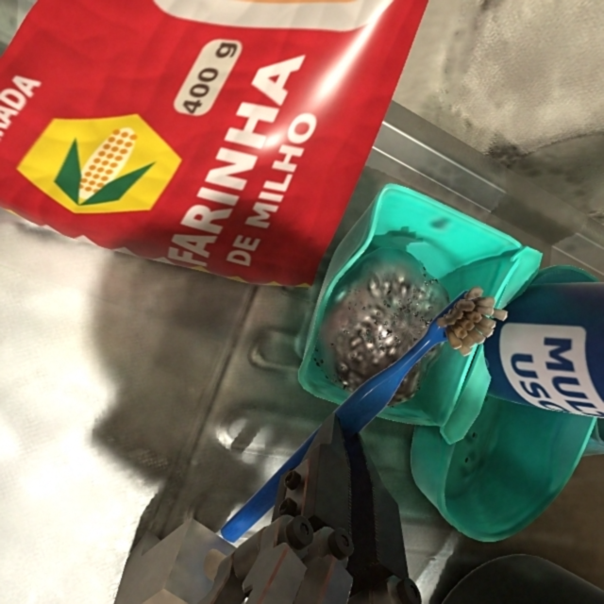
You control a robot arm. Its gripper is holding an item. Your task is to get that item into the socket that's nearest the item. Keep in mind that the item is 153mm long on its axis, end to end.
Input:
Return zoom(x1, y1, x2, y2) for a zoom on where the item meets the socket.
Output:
zoom(140, 424, 320, 604)
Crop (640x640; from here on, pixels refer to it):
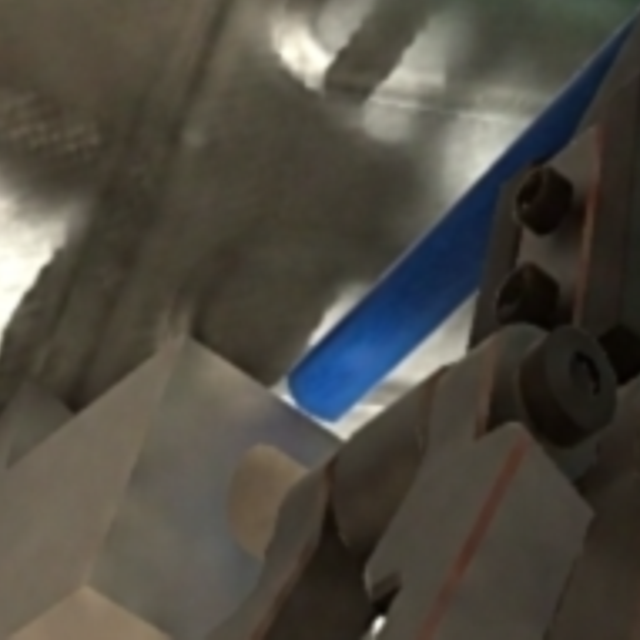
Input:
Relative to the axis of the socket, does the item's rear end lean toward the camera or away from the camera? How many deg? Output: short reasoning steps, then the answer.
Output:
Leading end at [307, 401]
30 mm back along its center line: [461, 252]
If it were straight, that would be at [458, 294]
The difference has a component of 25.5 px away from the camera
At about 5.85 px/mm, that's 25.5 / 5.85 = 4.4 mm
Its rear end leans asin(4.4 / 30) = 8° that way, so its leading end points toward the camera
Answer: away, 8°
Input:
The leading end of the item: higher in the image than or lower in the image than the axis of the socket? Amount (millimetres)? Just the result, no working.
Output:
higher, 8.8 mm
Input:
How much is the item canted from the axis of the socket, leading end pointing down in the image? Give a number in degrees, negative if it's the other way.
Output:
7
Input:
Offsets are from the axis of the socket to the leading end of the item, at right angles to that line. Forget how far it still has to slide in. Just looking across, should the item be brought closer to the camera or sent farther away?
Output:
closer
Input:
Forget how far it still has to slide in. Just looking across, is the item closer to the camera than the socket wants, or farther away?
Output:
farther away
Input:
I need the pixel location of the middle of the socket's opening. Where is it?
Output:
[283, 512]
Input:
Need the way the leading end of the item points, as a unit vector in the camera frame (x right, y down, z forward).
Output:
[-0.67, 0.72, 0.18]
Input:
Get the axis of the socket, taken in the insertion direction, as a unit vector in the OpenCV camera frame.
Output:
[-0.67, 0.65, 0.36]
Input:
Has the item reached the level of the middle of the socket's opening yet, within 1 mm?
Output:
yes
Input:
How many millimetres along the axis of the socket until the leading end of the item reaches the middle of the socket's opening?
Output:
0.6 mm
